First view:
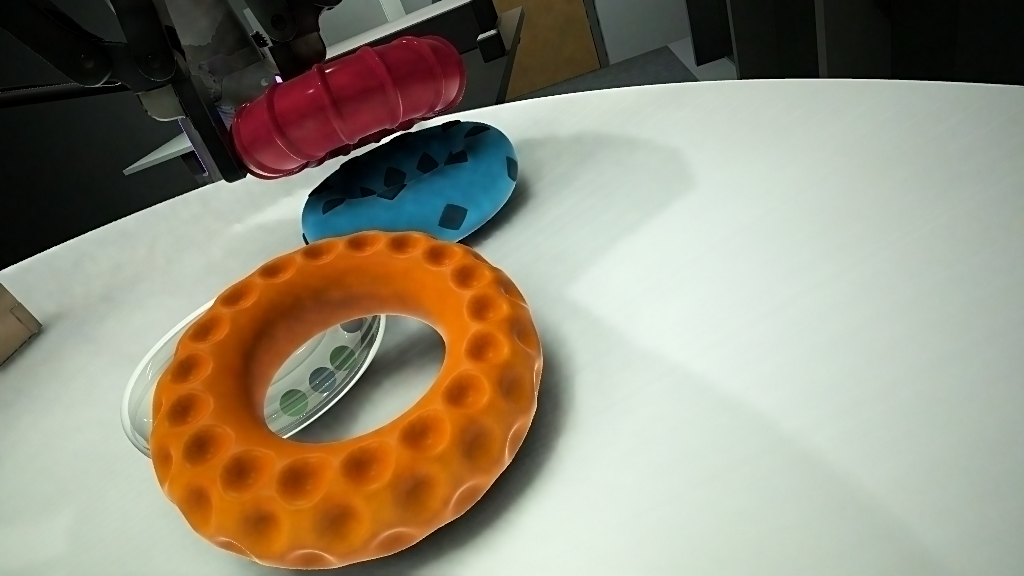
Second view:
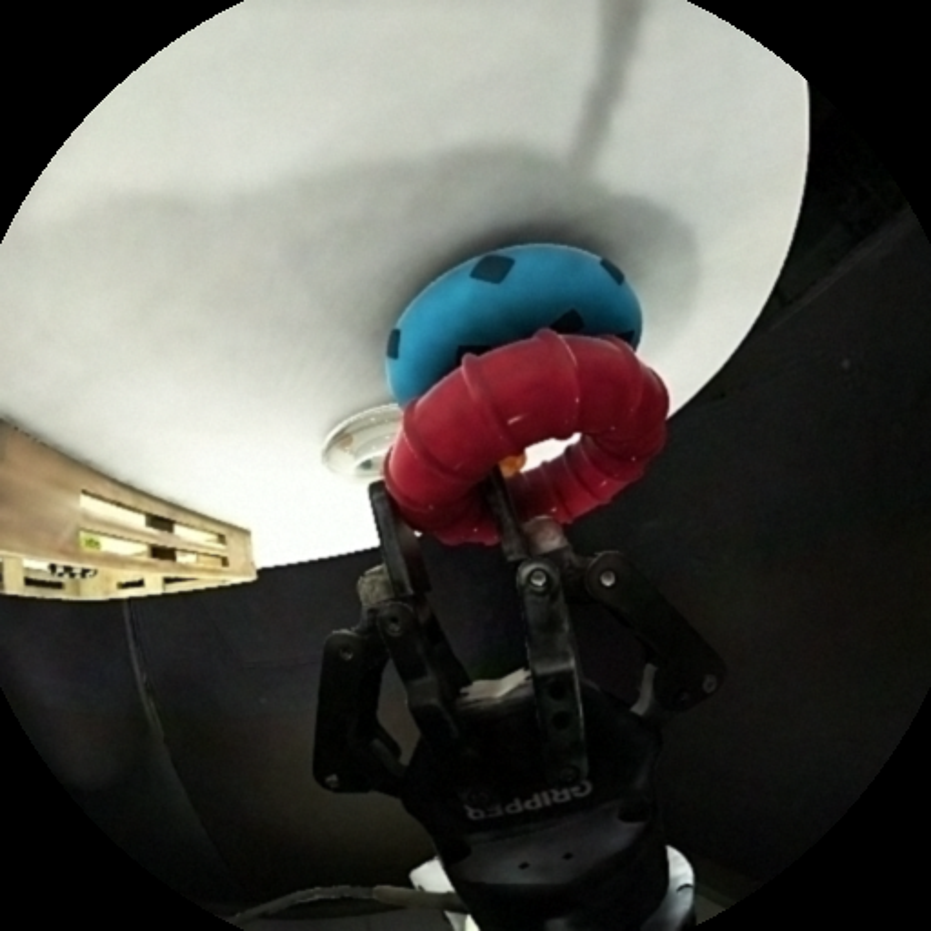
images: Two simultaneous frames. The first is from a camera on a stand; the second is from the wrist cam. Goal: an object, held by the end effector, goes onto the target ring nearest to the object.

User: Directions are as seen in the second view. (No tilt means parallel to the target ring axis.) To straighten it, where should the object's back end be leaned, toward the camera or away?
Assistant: It should be leaned away from the camera.

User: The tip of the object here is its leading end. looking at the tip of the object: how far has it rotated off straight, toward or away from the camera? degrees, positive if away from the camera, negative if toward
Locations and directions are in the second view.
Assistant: +15°

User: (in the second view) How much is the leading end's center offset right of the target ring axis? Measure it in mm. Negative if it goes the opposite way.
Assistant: -8

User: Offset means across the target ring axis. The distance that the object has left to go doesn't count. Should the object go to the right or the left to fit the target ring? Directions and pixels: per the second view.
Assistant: It should go to the right.

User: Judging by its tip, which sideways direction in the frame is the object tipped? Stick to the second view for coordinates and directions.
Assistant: Left

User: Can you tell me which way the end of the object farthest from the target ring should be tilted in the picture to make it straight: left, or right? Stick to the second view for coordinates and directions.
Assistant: Left

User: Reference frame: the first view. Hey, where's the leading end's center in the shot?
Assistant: [367, 143]

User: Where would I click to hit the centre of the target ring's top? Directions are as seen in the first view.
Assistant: [396, 158]

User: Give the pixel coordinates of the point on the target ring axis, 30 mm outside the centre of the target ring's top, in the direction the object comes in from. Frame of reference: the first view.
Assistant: [364, 89]

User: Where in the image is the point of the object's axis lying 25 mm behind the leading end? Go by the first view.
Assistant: [340, 82]

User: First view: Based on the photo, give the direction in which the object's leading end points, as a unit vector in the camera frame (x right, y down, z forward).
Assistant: [0.37, 0.89, 0.27]

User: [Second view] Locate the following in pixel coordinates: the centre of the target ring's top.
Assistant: [532, 390]

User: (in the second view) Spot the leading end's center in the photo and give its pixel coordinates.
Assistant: [520, 426]

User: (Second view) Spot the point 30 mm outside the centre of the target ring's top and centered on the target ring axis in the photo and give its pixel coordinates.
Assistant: [560, 469]

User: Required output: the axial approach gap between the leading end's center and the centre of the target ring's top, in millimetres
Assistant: 11 mm

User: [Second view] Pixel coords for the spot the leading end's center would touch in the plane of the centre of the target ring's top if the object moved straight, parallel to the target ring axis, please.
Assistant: [511, 398]

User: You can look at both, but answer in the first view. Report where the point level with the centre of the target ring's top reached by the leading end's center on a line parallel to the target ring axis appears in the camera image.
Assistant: [379, 167]
